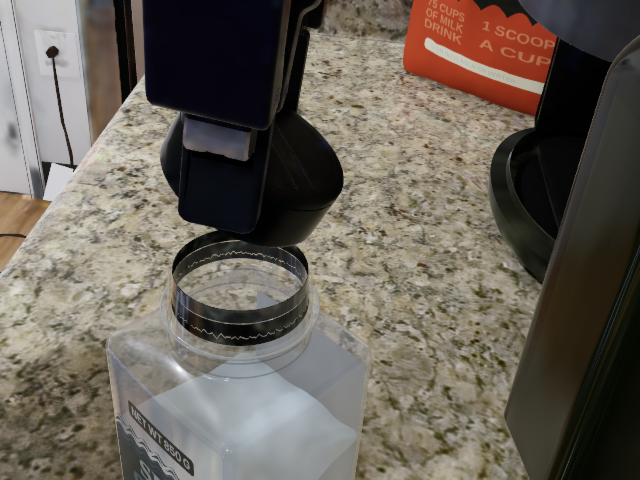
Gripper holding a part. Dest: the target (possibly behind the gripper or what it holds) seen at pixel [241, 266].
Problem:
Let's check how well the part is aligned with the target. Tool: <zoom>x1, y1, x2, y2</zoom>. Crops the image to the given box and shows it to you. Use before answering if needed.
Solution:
<zoom>70, 130, 340, 400</zoom>
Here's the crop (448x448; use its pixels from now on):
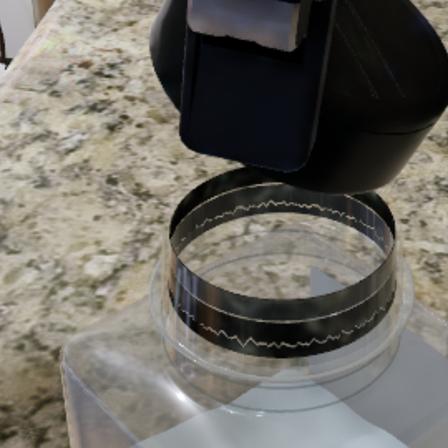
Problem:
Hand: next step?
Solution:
Tilt the part's top 26 deg left and 6 deg away from the camera, pivoting on its bottom. Move the part 0.23 cm toward the camera. Then guide it straight on.
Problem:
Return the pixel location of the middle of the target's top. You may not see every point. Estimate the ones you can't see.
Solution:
[283, 226]
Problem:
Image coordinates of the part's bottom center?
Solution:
[282, 91]
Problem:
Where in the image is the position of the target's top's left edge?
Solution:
[161, 225]
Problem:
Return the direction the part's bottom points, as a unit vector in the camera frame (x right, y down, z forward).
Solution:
[-0.50, 0.68, 0.54]
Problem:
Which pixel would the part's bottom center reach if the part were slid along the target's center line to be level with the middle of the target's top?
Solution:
[281, 219]
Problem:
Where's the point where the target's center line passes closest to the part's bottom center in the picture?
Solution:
[284, 97]
